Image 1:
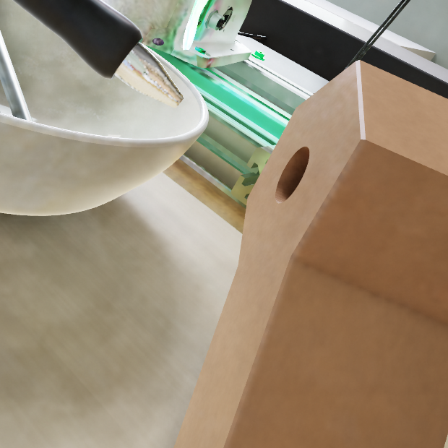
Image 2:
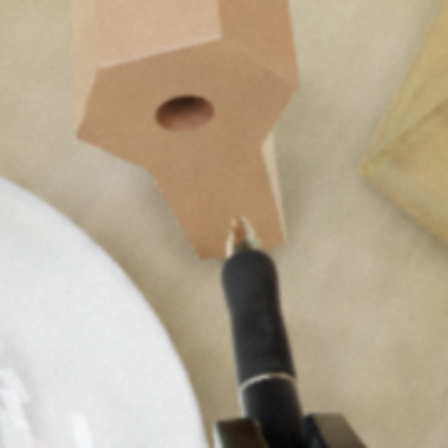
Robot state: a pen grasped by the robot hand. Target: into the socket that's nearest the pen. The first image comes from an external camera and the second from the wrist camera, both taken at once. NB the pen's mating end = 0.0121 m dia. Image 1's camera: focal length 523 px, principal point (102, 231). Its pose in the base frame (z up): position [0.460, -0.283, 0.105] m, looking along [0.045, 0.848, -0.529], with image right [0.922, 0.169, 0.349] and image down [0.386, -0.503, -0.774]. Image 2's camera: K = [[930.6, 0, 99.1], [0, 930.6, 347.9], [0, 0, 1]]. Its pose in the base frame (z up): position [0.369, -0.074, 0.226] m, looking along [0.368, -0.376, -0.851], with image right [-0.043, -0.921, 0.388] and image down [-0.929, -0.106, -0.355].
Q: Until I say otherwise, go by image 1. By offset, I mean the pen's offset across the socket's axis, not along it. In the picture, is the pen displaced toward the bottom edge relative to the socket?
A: No

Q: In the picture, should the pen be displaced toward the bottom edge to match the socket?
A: Yes

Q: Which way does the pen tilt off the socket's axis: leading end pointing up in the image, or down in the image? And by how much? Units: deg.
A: Down, 16°

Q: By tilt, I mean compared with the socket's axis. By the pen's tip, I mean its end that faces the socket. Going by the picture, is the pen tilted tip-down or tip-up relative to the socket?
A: tip-down

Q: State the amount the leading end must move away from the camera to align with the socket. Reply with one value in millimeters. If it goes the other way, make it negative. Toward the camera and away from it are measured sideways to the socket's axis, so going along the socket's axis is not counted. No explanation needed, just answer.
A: 9

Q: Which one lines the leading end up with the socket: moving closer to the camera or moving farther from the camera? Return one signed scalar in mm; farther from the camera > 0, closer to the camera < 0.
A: 9

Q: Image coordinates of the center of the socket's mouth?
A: (291, 175)

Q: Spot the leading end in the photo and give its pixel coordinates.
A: (179, 103)

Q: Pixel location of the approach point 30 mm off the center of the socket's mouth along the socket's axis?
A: (170, 122)

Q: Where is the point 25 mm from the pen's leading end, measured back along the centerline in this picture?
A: (85, 23)

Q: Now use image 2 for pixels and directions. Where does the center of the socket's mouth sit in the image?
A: (184, 113)

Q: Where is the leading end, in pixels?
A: (238, 219)

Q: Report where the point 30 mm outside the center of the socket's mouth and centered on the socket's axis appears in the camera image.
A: (194, 226)

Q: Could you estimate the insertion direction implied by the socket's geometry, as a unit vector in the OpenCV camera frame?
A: [-0.04, -0.93, 0.37]

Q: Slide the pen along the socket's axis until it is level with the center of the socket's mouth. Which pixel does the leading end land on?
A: (225, 103)

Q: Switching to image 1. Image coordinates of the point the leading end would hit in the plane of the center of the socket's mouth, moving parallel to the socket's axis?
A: (314, 161)

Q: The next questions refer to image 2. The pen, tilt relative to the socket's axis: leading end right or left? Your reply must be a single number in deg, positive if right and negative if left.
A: -2

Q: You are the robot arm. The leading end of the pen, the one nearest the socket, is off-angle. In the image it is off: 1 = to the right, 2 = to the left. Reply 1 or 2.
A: 2
